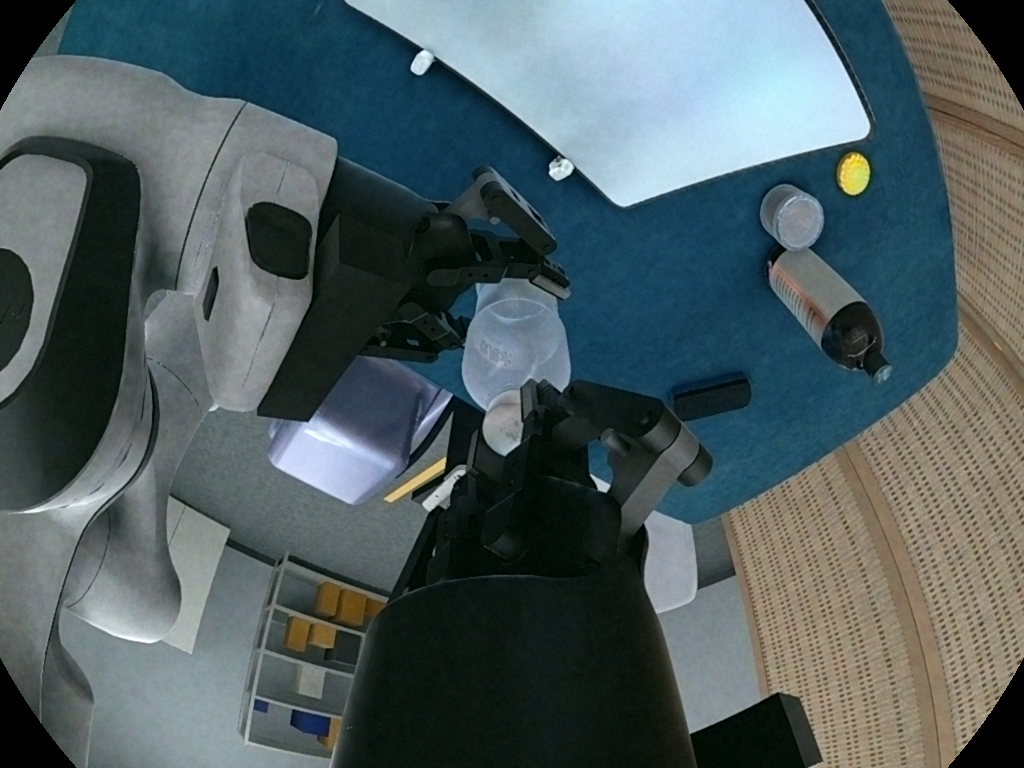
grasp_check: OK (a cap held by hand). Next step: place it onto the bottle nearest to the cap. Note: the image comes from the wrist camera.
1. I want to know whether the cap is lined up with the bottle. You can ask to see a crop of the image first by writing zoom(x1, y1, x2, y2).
zoom(470, 350, 590, 470)
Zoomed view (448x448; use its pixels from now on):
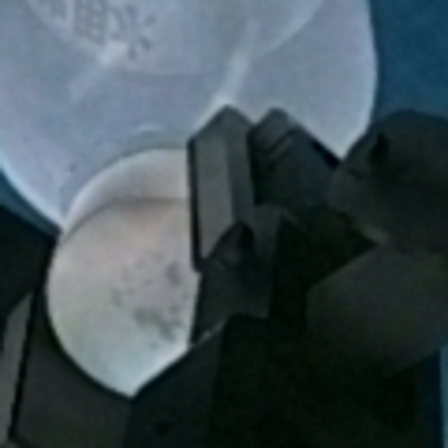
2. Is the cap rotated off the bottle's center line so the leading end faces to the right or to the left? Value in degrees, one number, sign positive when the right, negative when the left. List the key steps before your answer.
Leading end at [172, 252]
10 mm back along its center line: [167, 285]
If it were straight, that would be at [171, 309]
The difference has a component of 5.0 px to the left
At about 7.71 px/mm, that's 5.0 / 7.71 = 0.6 mm
Its rear end leans asin(0.6 / 10) = 3° that way, so its leading end points to the right
So: 3
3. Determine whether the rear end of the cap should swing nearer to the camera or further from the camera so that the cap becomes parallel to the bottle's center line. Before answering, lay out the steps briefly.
If it were straight, the cap would be seen about 48° from end-on
It's seen about 26° from end-on
Its rear end leans 48 - 26 = 22° nearer to the camera, so its leading end points further from the camera
So: further
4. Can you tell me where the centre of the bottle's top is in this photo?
[171, 210]
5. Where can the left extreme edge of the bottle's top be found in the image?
[58, 208]
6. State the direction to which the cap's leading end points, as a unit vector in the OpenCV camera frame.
[0.08, -0.36, 0.93]
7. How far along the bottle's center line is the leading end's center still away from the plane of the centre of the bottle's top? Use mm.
7.8 mm
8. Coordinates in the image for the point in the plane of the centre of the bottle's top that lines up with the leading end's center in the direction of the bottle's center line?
[172, 210]
